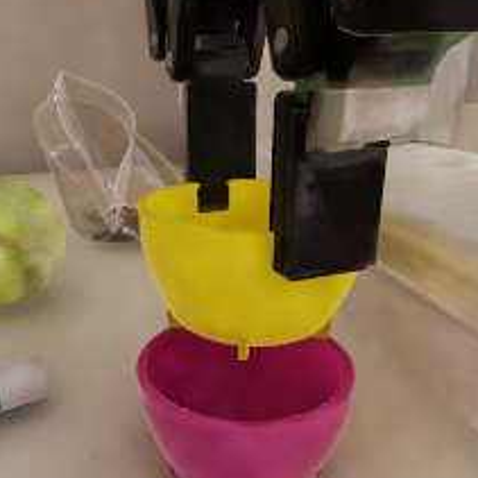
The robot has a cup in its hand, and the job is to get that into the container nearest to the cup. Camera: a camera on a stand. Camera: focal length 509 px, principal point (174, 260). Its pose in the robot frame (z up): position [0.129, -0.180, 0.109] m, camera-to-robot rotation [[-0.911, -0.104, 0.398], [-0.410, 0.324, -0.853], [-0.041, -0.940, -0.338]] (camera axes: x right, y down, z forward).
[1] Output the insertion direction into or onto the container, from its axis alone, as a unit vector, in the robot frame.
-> [0.00, 0.00, -1.00]
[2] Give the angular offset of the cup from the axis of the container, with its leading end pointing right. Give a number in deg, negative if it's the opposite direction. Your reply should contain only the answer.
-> -1
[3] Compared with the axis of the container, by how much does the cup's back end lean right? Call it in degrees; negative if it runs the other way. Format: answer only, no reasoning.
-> 1
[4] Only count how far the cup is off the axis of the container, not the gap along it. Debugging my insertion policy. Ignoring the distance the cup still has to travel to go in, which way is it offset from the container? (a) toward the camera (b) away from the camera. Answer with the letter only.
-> b
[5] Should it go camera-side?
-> Yes.
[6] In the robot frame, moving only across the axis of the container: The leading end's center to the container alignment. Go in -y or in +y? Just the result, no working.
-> +y
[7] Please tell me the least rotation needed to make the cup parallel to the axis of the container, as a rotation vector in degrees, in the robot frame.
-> [-1, 1, 0]
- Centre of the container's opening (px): (242, 358)
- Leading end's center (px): (247, 320)
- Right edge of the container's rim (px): (345, 361)
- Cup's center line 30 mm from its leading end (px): (251, 216)
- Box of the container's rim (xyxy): [145, 315, 345, 420]
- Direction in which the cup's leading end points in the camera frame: [0.01, 0.94, 0.34]
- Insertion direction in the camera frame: [0.04, 0.94, 0.34]
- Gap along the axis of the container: 9 mm
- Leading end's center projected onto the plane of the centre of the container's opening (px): (247, 348)
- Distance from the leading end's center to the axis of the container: 6 mm
